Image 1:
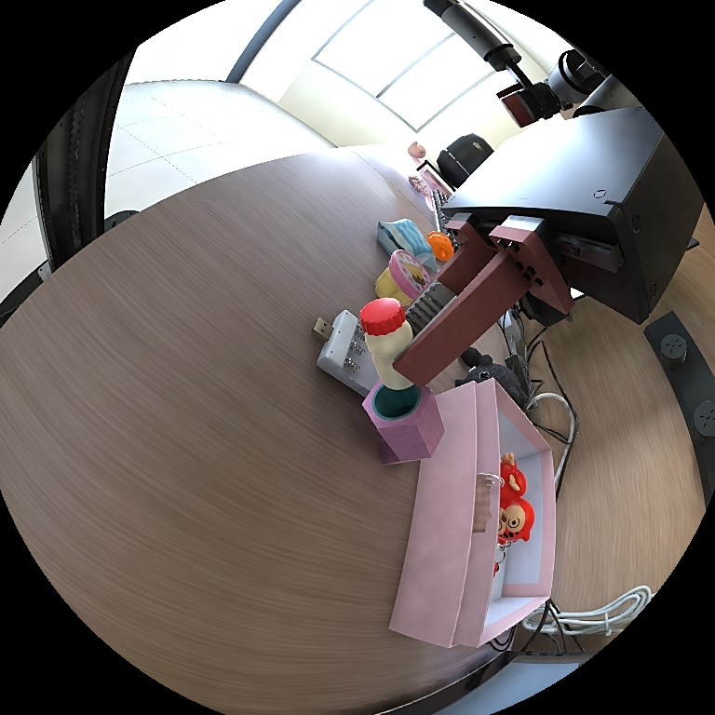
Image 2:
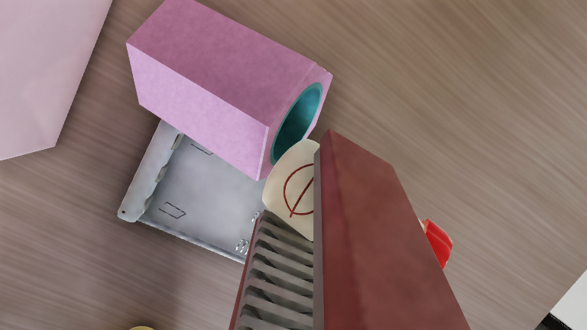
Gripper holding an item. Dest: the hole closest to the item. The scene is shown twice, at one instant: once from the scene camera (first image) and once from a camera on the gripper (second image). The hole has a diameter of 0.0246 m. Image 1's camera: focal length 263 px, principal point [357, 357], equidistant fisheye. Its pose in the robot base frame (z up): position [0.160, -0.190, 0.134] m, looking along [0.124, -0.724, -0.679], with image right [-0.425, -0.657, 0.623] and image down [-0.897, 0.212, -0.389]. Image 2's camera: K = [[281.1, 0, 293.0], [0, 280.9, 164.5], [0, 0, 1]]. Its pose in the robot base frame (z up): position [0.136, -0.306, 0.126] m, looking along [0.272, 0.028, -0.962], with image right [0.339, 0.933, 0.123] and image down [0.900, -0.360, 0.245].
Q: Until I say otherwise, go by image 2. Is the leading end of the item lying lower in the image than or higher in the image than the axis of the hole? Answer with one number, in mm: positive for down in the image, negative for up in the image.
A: 13

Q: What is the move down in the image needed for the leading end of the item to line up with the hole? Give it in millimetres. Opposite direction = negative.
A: -13

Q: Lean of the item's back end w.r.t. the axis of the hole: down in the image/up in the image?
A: down

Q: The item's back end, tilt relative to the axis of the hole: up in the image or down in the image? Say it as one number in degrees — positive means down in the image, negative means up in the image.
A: 2

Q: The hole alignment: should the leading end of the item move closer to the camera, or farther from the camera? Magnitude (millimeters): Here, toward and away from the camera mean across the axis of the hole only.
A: farther, 1 mm

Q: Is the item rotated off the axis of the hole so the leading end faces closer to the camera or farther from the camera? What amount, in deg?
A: farther, 4°
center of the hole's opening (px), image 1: [395, 398]
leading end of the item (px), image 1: [401, 374]
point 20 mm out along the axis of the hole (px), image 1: [383, 375]
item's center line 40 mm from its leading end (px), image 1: [382, 317]
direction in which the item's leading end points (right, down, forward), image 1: [0.32, 0.69, 0.65]
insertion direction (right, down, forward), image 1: [0.40, 0.66, 0.64]
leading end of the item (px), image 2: [284, 170]
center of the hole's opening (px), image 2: [297, 125]
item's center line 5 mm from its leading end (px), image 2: [298, 179]
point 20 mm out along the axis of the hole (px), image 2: [357, 160]
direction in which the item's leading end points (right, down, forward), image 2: [-0.79, -0.54, 0.29]
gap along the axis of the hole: 4 mm
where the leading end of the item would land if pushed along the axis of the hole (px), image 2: [274, 163]
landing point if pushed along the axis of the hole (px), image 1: [403, 379]

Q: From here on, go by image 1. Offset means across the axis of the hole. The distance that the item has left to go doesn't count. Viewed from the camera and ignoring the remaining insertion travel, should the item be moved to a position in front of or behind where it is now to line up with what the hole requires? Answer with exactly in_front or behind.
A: in_front

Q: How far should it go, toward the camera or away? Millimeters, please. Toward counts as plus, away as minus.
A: +10 mm

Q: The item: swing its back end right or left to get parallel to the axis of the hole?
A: left
